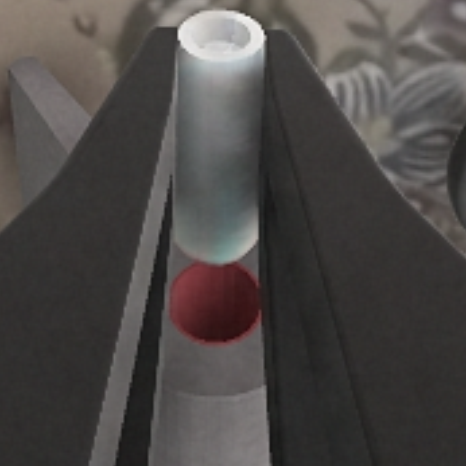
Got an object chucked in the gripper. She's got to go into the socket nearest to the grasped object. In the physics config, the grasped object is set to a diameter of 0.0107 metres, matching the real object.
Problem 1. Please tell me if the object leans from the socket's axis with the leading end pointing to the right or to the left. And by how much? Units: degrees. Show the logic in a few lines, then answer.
Leading end at [214, 233]
20 mm back along its center line: [219, 97]
If it were straight, that would be at [215, 103]
The difference has a component of 3.7 px to the right
At about 9.08 px/mm, that's 3.7 / 9.08 = 0.4 mm
Its rear end leans asin(0.4 / 20) = 1° that way, so its leading end points to the left
So: left, 1°
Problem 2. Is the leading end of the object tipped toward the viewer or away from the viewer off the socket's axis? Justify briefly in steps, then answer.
If it were straight, the object would be seen about 41° from end-on
It's seen about 43° from end-on
Its rear end leans 43 - 41 = 2° away from the viewer, so its leading end points toward the viewer
So: toward
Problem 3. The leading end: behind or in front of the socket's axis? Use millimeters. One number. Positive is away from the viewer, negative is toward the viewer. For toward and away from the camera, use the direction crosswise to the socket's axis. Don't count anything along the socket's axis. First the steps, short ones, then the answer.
Leading end at [214, 233], socket at [216, 300]
Gap along the axis ≈ 16.6 mm
Pushed straight in, it lands at [213, 328]
Its miss has a component of 27.8 px toward the viewer
Scale that way ≈ 7.14 px/mm
Offset = 27.8 / 7.14 = 3.9 mm
So: -3.9
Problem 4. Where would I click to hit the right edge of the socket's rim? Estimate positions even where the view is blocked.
[261, 300]
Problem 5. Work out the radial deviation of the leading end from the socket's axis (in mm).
3.9 mm
